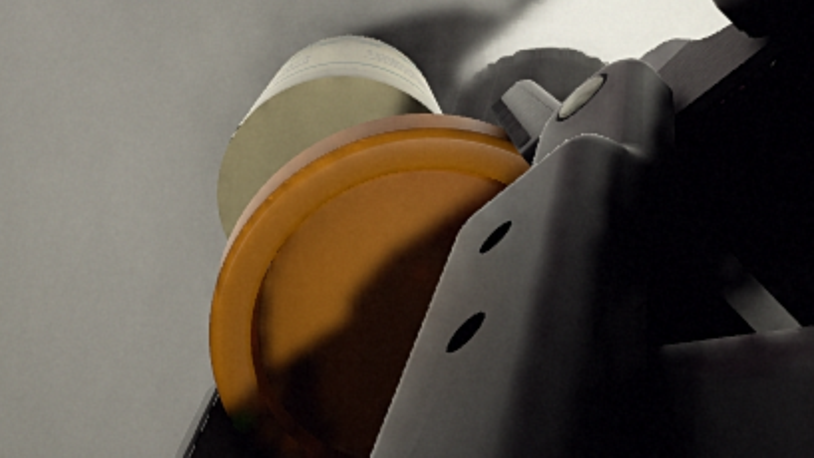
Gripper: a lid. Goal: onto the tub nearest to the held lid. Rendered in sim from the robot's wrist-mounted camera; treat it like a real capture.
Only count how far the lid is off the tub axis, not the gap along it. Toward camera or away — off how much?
2 mm toward the camera.
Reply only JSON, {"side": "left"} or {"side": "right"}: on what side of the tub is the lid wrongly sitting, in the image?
{"side": "right"}
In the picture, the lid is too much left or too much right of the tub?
Too much right
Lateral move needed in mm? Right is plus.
-11 mm
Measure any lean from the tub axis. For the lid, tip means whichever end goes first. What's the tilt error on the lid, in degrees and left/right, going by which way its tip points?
4° left
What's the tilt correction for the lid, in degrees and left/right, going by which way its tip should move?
4° right
